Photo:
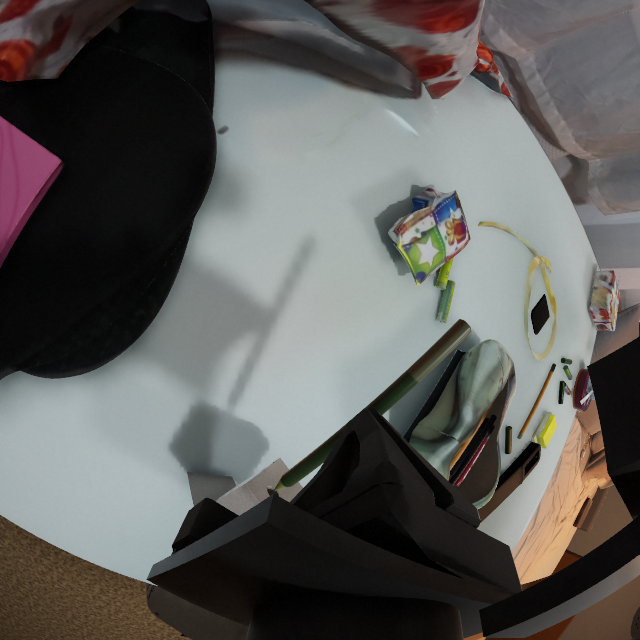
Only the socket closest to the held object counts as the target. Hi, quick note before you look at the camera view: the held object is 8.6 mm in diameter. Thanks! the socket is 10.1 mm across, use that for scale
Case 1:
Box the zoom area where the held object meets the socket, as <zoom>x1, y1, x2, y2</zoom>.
<zoom>240, 430, 340, 530</zoom>
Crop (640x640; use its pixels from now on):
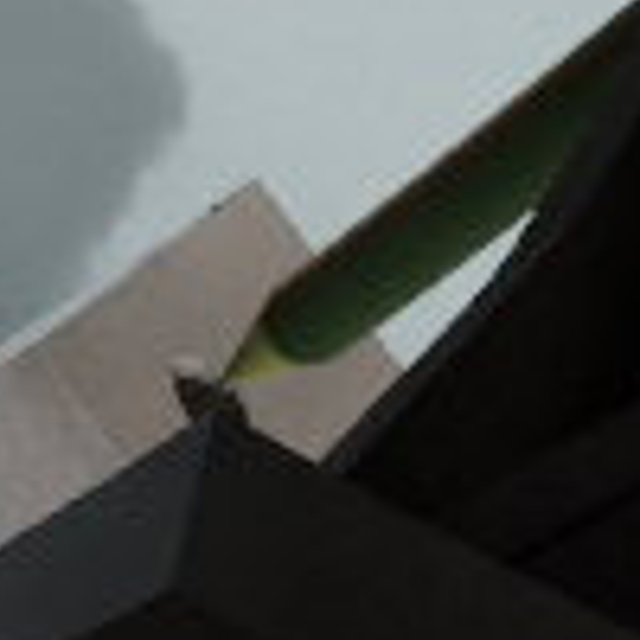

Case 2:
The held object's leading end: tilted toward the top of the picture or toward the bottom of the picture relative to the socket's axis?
Down

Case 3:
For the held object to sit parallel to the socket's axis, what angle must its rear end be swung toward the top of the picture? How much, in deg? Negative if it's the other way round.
-3.7

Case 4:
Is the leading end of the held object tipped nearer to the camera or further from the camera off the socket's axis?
Further
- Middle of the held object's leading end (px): [221, 384]
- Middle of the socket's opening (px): [211, 402]
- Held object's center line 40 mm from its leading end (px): [526, 152]
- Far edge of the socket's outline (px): [235, 388]
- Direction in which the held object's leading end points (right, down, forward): [-0.69, 0.70, 0.19]
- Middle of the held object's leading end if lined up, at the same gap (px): [226, 394]
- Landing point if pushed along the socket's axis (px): [207, 392]
